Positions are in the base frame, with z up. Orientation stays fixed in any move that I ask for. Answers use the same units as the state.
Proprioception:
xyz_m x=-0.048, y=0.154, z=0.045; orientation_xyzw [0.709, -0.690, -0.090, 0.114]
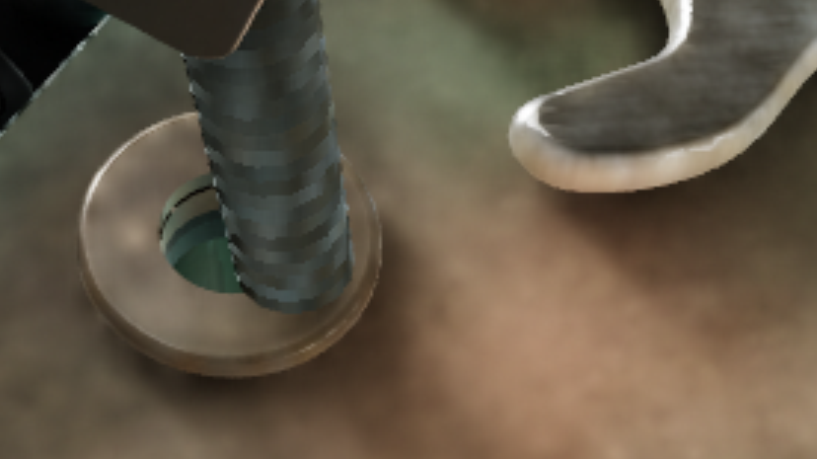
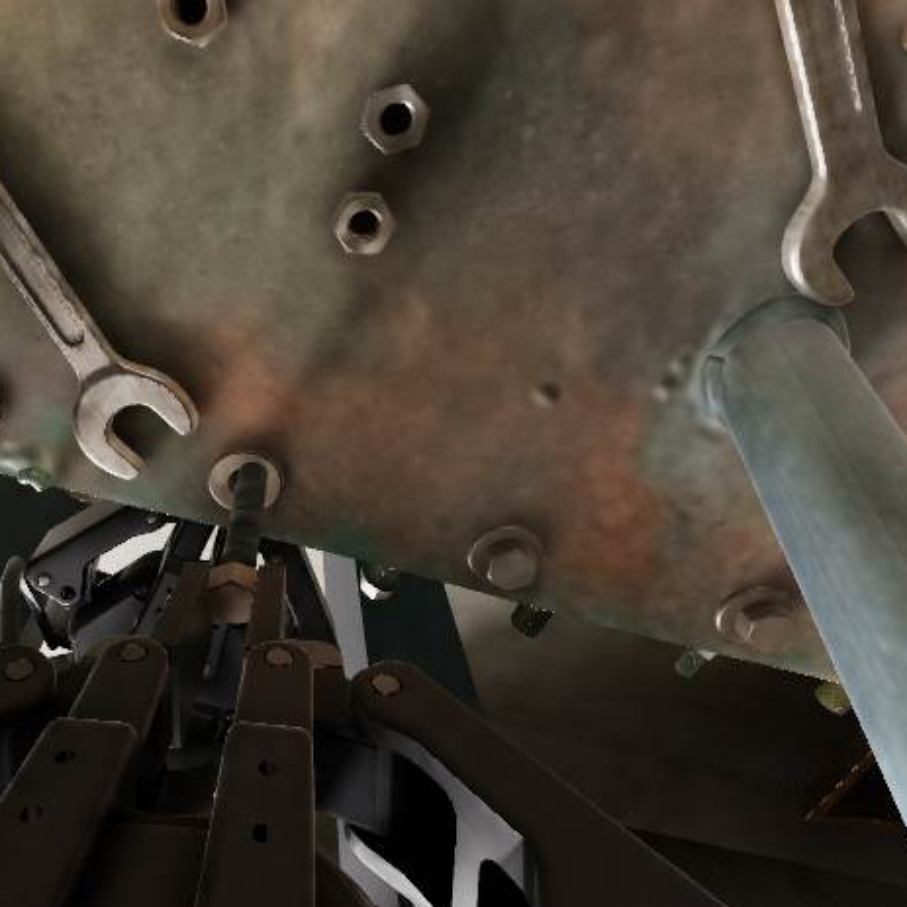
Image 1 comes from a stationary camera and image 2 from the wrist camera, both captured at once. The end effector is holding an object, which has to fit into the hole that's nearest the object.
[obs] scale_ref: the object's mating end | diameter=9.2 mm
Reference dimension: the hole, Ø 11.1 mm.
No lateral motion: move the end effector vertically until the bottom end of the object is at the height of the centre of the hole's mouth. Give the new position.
x=-0.048, y=0.154, z=0.042
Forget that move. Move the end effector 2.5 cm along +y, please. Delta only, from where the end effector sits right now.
x=0.000, y=0.025, z=0.000
